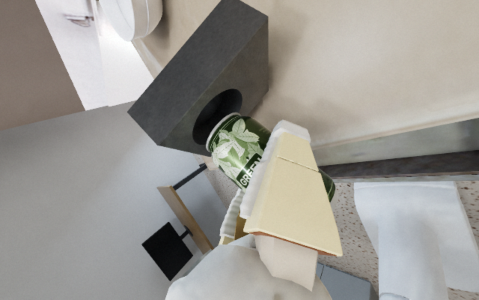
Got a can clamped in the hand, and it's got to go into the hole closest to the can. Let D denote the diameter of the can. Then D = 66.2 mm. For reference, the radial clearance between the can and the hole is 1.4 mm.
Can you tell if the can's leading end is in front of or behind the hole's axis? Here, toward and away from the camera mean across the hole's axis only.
Behind

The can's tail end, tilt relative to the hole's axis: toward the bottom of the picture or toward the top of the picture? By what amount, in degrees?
1 deg up

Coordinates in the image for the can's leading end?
(223, 132)

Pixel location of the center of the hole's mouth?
(219, 119)

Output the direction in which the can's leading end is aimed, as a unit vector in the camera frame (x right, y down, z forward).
[-0.74, -0.64, 0.23]

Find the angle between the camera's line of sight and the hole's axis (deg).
63

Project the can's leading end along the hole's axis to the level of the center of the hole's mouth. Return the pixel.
(219, 128)
